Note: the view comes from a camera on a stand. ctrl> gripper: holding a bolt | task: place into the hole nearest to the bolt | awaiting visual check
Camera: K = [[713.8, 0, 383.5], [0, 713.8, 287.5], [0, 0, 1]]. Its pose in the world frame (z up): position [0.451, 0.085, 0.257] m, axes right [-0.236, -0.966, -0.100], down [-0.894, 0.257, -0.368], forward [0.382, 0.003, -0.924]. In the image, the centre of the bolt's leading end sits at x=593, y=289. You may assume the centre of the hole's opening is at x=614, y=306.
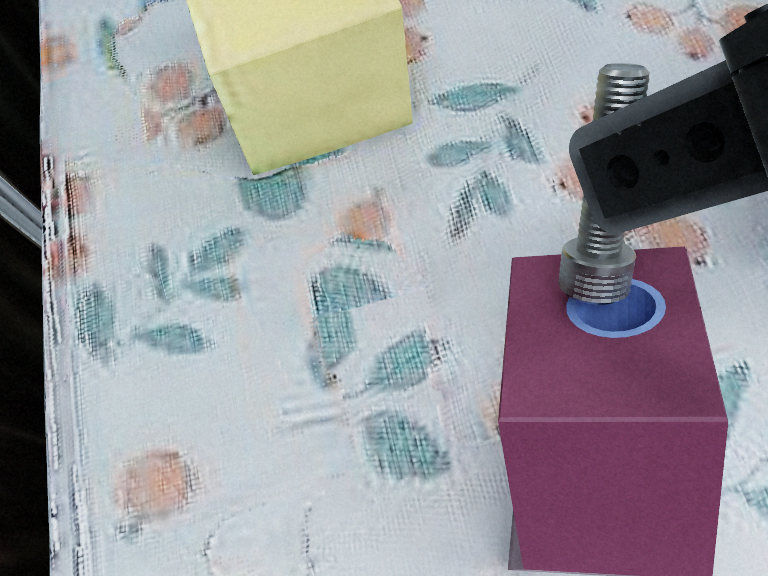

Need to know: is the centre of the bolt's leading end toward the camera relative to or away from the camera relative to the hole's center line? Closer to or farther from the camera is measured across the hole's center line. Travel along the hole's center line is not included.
away

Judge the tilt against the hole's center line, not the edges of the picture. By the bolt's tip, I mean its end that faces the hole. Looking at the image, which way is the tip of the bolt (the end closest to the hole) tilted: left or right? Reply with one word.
left

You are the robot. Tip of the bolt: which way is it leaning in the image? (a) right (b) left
b

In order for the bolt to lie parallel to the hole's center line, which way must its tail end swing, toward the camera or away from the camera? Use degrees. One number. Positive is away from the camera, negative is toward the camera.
-10

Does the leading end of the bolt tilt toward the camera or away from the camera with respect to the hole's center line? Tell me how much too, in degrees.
toward, 10 degrees

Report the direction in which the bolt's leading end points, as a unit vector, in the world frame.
[-0.61, 0.21, -0.77]

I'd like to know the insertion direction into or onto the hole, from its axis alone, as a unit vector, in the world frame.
[-0.53, 0.00, -0.85]

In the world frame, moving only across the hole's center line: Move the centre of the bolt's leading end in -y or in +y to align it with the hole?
-y
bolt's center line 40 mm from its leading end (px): x=617, y=115
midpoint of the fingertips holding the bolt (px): x=644, y=162
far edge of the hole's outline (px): x=613, y=282
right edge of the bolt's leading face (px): x=629, y=293
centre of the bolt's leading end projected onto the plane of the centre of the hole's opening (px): x=593, y=301
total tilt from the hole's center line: 14 degrees
